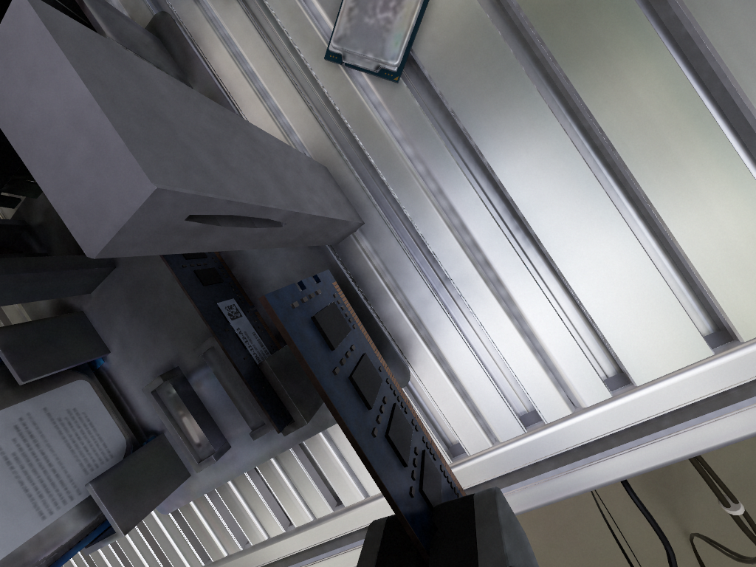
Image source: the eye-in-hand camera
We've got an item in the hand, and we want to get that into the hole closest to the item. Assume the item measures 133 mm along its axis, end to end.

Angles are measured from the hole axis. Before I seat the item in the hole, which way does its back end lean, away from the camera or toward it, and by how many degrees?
Away from the camera, by 5 degrees.

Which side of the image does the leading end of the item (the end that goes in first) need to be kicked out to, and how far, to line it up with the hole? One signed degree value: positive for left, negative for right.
2°

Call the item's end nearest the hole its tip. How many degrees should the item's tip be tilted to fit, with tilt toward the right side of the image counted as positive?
-2°

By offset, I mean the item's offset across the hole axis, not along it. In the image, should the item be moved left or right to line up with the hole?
Left
